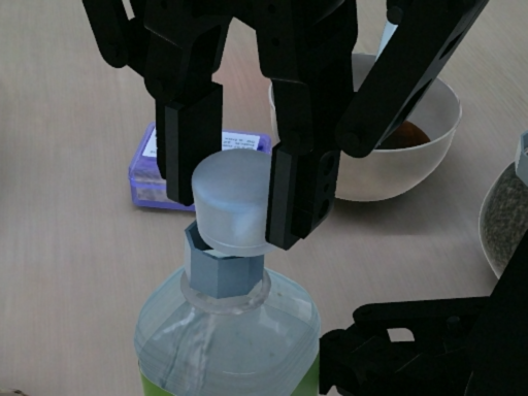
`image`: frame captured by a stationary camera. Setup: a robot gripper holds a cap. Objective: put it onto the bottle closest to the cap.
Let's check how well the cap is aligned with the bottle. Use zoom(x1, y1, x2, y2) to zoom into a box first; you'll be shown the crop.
zoom(150, 120, 350, 320)
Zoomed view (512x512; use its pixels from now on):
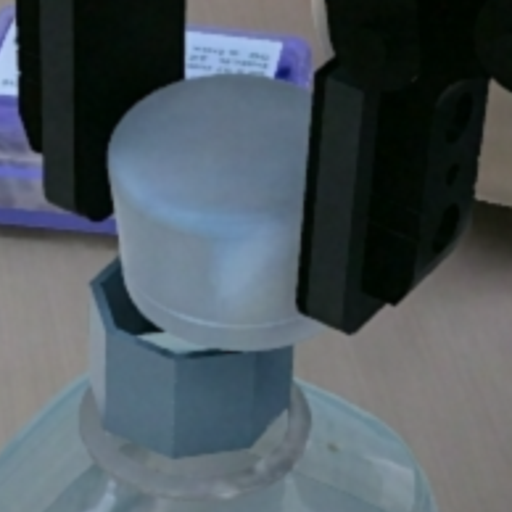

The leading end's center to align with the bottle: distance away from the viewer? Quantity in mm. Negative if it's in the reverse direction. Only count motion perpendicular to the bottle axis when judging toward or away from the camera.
+1.5

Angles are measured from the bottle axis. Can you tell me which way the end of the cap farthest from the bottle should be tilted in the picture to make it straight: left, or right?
Right

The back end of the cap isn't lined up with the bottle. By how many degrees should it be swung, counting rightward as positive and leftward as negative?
+3.2°

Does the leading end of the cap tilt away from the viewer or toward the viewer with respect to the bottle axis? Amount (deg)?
4.3 degrees away

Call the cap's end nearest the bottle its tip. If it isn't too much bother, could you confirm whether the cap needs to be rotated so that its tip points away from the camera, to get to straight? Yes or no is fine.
No

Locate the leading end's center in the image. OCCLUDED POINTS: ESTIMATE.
(246, 267)

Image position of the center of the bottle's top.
(193, 294)

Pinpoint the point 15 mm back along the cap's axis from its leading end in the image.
(244, 178)

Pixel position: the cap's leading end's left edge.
(123, 266)

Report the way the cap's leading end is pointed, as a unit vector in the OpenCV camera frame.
[0.00, 0.76, 0.65]

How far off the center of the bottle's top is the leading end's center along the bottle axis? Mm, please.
6.1 mm

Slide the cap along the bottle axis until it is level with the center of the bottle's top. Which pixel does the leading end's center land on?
(244, 303)

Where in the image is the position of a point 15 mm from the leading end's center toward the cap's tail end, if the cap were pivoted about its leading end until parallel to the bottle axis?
(251, 173)

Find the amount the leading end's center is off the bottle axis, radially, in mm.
6.9
